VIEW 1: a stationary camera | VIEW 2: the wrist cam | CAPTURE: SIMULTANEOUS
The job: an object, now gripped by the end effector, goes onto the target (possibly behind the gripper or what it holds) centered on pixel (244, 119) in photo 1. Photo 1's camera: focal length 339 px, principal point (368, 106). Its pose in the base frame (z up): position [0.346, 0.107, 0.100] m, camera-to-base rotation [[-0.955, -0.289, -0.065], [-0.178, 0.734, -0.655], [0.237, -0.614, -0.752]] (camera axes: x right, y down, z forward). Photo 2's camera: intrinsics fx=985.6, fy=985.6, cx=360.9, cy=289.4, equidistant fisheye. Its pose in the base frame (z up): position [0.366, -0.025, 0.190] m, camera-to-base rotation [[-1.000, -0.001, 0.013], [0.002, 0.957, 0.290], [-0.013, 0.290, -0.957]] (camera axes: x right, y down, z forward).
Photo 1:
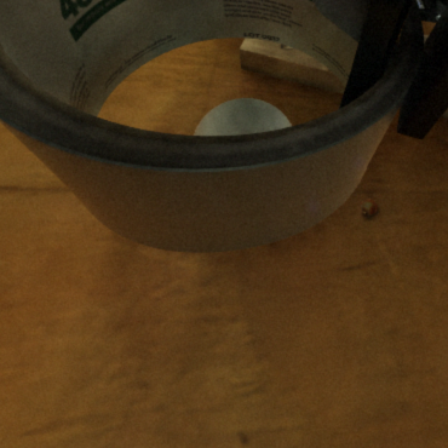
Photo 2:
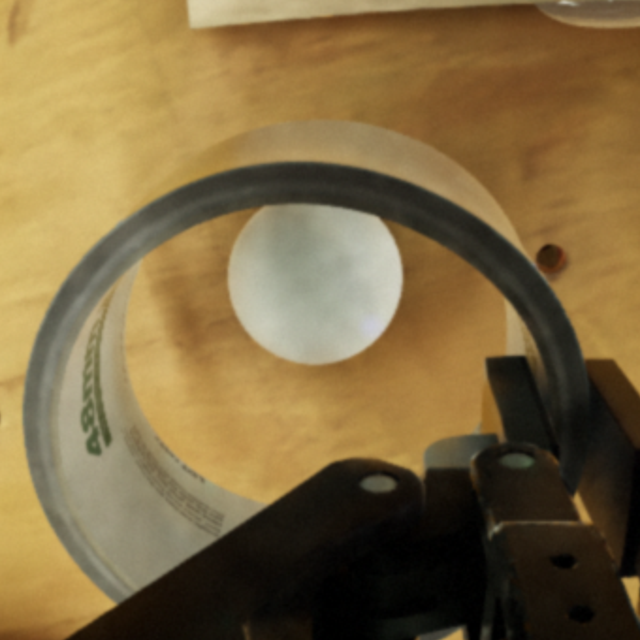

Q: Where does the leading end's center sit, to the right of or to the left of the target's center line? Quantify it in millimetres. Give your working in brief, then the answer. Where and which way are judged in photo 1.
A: Leading end at (240, 113), target at (244, 119)
Gap along the axis ≈ 9.5 mm
Pushed straight on, it lands at (241, 129)
Its miss has a component of 4.0 px to the left
Scale that way ≈ 2.96 px/mm
Offset = 4.0 / 2.96 = 1.4 mm
Answer: 1.4 mm left
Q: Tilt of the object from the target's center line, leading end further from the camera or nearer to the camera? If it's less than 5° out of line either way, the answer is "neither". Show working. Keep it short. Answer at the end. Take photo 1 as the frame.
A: If it were straight, the object would be seen about 37° from end-on
It's seen about 37° from end-on
Its rear end leans 37 - 37 = 0°
Answer: neither
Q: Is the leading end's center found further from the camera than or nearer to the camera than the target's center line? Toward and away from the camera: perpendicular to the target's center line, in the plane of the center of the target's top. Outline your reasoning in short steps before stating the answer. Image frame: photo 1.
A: Photo 1: leading end at (240, 113), target at (244, 119)
Photo 2: leading end at (311, 338), target at (309, 302)
Let g be the gap along the axis, d the offset away from photo 1's camera, and s the offset to the right in photo 1
s ≈ -1.3 mm
In photo 1 it looks 1.9 mm out along the axis: 0.59 g + 0.81 d + 0.01 s = 1.9
In photo 2 it looks 7.1 mm out along the axis: 0.31 g - 0.75 d - 0.59 s = 7.1
Solving: g = 9.5 mm, d = -4.5 mm
Answer: nearer
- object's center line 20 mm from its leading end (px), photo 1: (236, 72)
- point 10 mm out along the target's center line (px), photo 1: (243, 101)
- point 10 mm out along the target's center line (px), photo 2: (306, 318)
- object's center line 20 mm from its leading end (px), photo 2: (305, 375)
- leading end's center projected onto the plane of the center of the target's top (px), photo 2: (313, 323)
